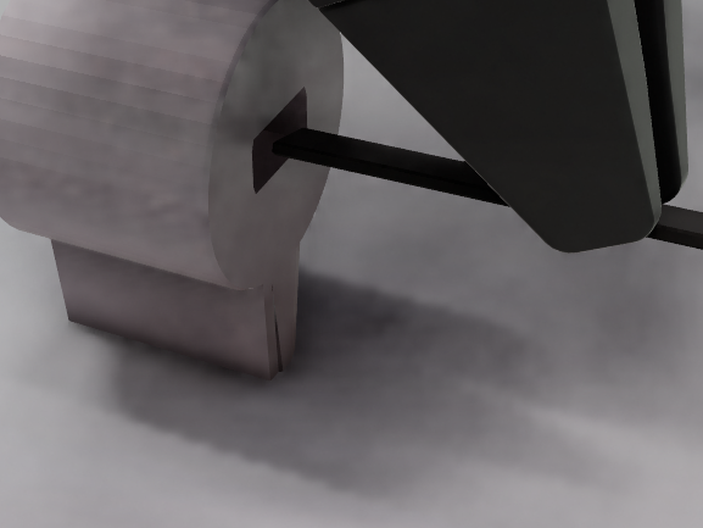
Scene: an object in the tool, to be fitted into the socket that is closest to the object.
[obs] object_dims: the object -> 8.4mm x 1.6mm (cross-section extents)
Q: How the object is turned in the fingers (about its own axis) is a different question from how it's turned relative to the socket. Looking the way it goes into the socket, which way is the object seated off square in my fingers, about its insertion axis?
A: Clockwise
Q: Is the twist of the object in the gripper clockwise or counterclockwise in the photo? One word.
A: clockwise
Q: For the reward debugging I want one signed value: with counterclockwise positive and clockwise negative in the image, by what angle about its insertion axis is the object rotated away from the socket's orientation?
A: -18°
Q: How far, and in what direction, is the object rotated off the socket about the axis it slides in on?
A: 18 degrees clockwise
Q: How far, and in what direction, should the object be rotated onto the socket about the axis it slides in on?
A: 18 degrees counterclockwise
